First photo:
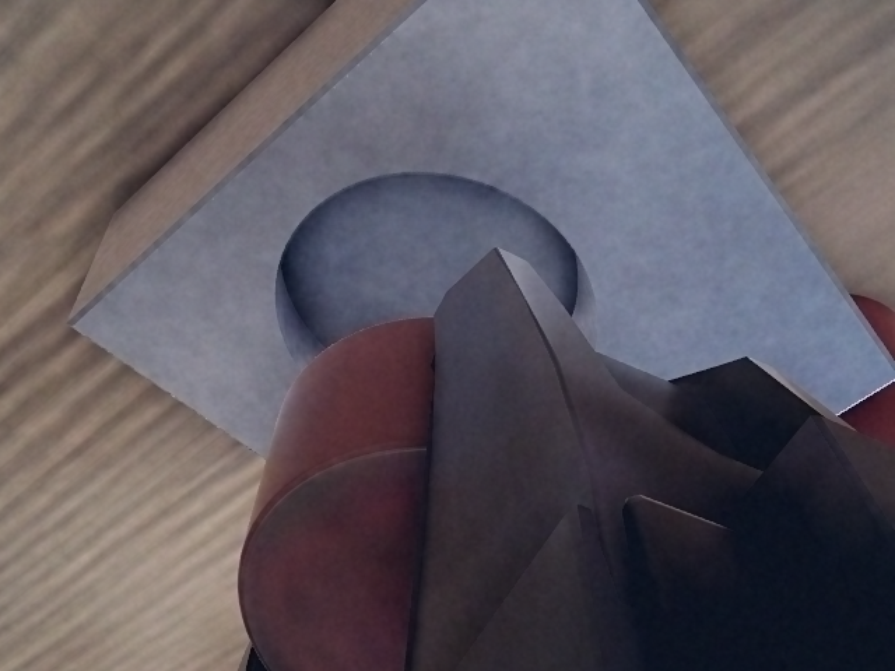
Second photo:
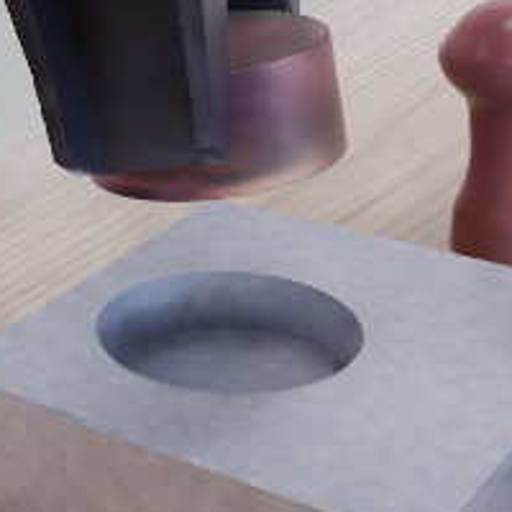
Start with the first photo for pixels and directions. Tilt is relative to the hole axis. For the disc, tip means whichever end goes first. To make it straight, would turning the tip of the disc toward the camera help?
Yes
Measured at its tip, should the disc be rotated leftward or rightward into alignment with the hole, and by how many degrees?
Leftward, 4°
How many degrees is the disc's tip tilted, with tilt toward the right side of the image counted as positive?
4°
